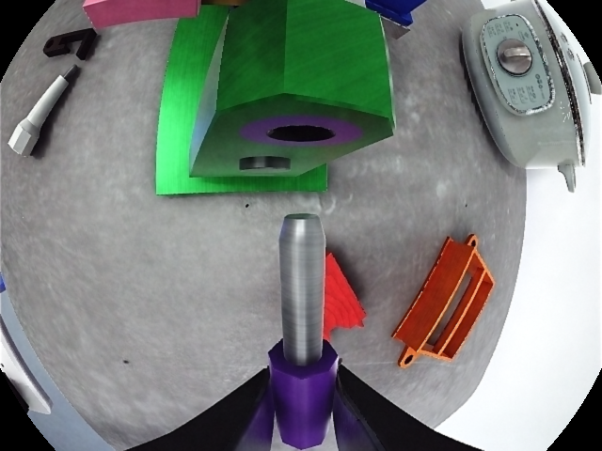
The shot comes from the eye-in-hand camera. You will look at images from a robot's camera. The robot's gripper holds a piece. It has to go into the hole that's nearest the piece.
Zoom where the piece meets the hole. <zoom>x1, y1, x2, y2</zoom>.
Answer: <zoom>100, 30, 450, 380</zoom>
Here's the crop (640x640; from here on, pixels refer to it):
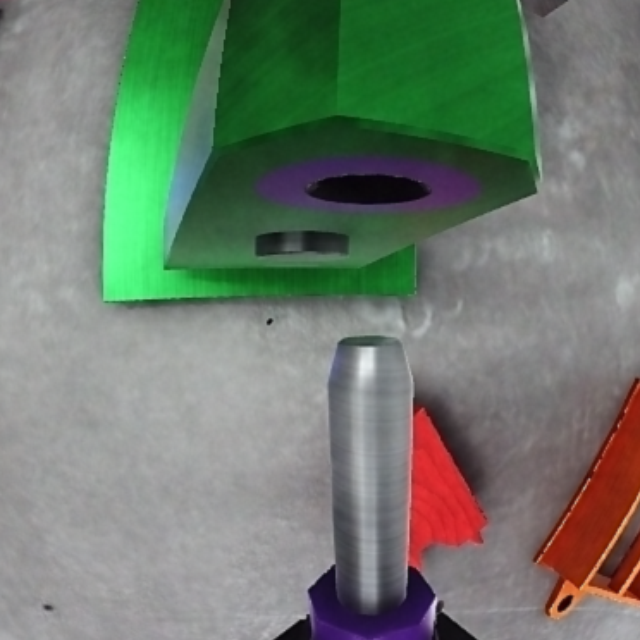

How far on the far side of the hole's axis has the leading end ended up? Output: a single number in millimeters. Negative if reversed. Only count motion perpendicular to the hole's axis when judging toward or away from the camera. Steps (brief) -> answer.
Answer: Leading end at (370, 339), hole at (367, 189)
Gap along the axis ≈ 12.7 mm
Pushed straight in, it lands at (369, 201)
Its miss has a component of 11.2 px away from the camera
Scale that way ≈ 2.46 px/mm
Offset = 11.2 / 2.46 = 4.6 mm
Answer: +4.6

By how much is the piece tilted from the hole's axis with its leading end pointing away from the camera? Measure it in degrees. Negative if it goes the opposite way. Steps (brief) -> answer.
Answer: If it were straight, the piece would be seen about 97° from end-on
It's seen about 97° from end-on
Its rear end leans 97 - 97 = 0°
Answer: 0

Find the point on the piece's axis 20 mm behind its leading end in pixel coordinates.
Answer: (371, 529)

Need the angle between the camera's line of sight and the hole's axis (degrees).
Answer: 77

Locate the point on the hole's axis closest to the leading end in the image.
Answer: (369, 346)

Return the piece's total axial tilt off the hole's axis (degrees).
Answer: 0
